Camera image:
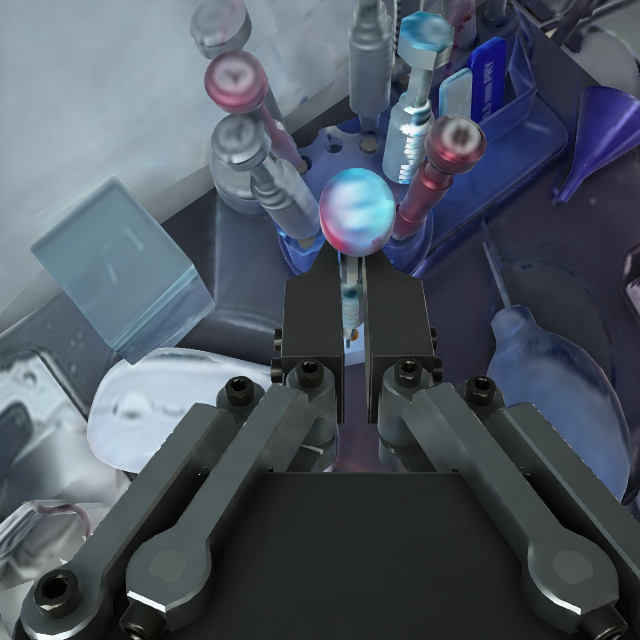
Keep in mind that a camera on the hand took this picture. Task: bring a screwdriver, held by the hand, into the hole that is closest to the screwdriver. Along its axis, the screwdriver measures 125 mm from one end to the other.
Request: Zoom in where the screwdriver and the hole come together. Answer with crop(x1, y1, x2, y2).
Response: crop(300, 320, 400, 420)
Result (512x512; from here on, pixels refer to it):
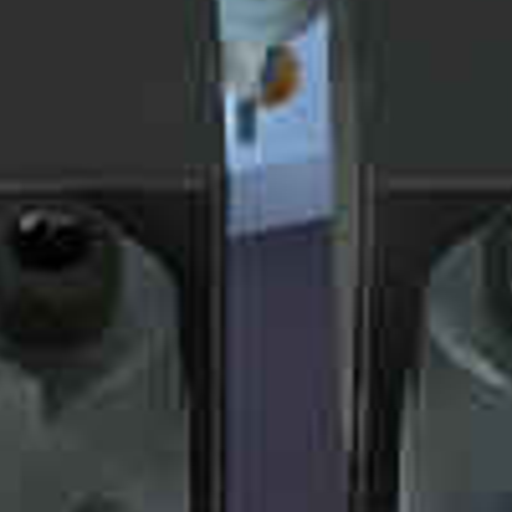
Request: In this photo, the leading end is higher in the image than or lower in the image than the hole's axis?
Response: lower
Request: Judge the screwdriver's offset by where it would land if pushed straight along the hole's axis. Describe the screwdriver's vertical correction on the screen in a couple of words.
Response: Move it up
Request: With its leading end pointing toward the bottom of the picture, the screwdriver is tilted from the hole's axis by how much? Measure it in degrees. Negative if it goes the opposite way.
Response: +1
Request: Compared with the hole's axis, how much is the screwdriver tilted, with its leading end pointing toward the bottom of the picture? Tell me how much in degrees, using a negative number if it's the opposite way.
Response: +1
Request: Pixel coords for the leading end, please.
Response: [245, 142]
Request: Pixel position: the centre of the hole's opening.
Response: [266, 72]
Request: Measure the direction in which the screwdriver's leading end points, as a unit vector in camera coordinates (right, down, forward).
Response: [0.04, 0.31, 0.95]
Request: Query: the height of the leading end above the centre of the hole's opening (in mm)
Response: 13.8 mm
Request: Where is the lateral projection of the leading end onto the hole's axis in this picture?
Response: [270, 27]
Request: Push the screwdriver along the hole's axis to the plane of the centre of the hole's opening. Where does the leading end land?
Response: [242, 182]
